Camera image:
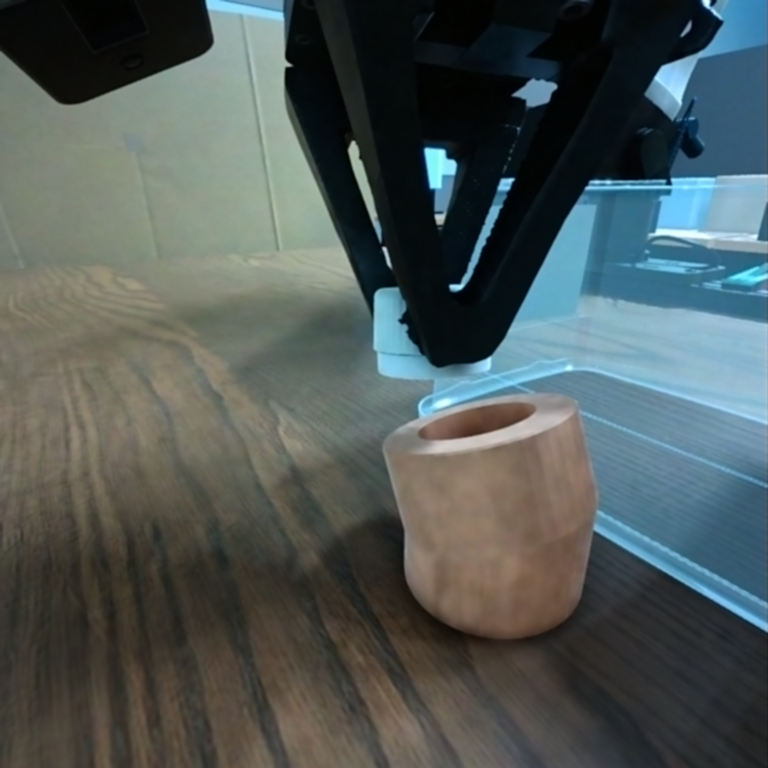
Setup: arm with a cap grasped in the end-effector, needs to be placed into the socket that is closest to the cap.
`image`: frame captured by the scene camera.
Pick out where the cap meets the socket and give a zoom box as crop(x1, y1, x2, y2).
crop(350, 190, 670, 510)
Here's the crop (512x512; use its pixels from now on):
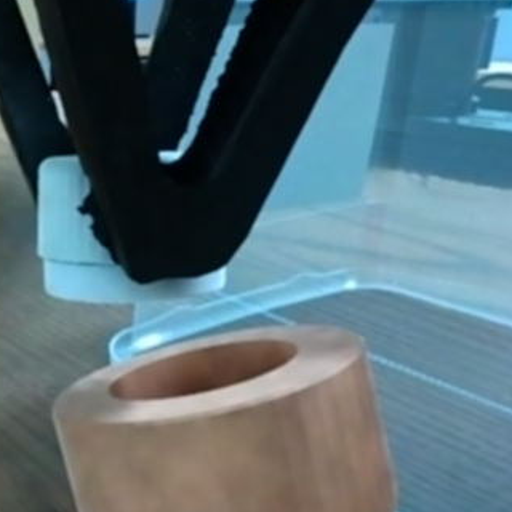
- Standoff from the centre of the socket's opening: 15.5 mm
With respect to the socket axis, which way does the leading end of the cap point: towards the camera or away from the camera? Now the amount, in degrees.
Away, 2.5°
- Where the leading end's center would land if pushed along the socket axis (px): (156, 378)
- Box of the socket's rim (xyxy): [107, 339, 298, 400]
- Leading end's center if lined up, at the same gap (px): (178, 276)
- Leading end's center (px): (134, 288)
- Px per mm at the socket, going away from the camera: 1.4
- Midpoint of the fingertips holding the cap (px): (130, 268)
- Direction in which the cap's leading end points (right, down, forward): [0.04, 0.98, 0.18]
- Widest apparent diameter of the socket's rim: 196 px
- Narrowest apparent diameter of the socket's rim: 44 px
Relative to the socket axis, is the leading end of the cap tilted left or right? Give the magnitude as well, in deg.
Left, 12.9°
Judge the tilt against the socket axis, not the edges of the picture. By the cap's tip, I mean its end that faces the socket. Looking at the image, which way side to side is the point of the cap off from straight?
Left
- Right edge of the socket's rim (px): (297, 345)
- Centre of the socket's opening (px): (200, 368)
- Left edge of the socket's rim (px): (107, 389)
